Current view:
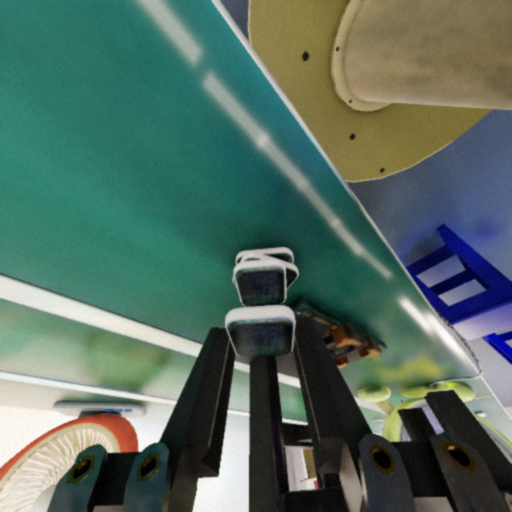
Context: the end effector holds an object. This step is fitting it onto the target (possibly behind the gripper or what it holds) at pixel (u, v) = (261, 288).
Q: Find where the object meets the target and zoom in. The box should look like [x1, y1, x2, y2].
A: [170, 210, 310, 350]
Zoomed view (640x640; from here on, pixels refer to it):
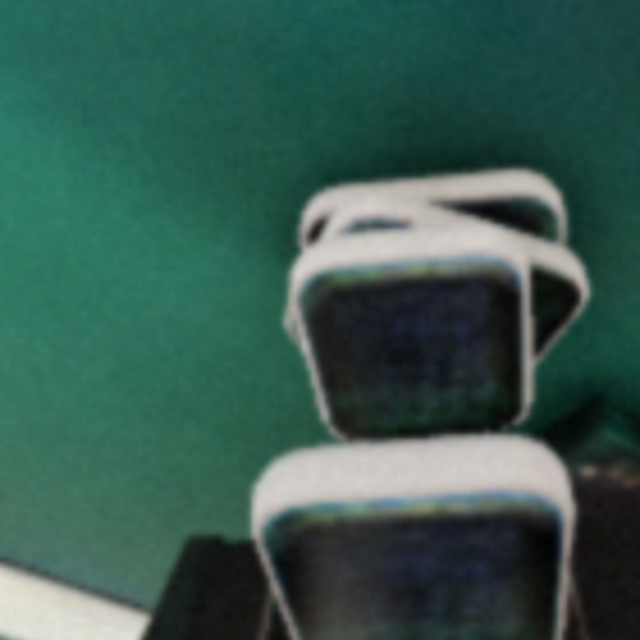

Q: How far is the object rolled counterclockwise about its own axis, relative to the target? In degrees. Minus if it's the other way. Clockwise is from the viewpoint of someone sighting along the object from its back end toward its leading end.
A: -1.2

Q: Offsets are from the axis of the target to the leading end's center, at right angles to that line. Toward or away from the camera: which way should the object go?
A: Away from the camera

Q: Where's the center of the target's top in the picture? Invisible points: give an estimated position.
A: (419, 360)

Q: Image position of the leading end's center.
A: (418, 519)

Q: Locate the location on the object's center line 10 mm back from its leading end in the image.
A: (421, 592)

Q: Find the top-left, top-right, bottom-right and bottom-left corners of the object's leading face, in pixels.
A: (278, 438), (534, 420), (530, 584), (327, 597)

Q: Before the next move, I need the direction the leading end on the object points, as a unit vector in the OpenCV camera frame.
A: [-0.02, -0.65, 0.76]

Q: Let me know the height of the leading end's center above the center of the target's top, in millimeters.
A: 31 mm

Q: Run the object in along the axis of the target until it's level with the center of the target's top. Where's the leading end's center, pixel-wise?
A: (409, 344)

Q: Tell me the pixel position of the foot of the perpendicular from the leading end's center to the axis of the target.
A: (430, 534)

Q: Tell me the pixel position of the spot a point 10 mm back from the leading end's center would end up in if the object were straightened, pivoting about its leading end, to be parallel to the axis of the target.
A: (422, 592)
